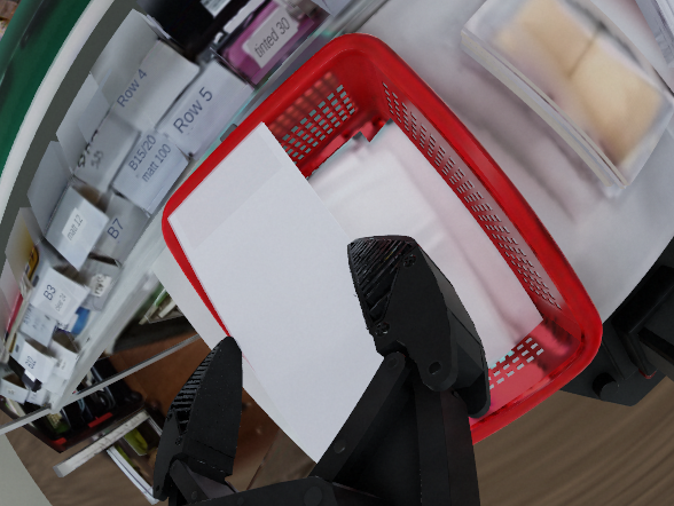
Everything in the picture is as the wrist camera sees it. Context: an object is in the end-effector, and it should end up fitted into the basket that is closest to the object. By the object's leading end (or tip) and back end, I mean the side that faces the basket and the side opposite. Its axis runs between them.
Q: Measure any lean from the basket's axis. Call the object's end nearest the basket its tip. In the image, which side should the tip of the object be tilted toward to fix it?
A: Left

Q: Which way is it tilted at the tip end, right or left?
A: right

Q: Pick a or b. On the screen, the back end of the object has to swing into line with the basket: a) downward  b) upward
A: a

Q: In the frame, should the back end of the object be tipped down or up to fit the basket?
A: down

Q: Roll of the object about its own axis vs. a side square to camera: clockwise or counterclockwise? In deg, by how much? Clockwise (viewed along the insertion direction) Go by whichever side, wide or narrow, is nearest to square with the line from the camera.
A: 18° counterclockwise

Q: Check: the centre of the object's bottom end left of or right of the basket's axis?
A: Left

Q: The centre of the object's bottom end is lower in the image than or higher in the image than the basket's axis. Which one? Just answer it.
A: Lower

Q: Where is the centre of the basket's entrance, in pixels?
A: (371, 288)

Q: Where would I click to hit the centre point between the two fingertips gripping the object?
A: (289, 284)

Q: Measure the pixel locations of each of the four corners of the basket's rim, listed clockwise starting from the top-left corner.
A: (170, 222), (355, 41), (595, 343), (369, 479)

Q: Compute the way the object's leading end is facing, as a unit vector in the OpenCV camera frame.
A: [0.40, 0.11, 0.91]

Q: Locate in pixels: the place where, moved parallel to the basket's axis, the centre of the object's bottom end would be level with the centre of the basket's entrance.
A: (302, 289)
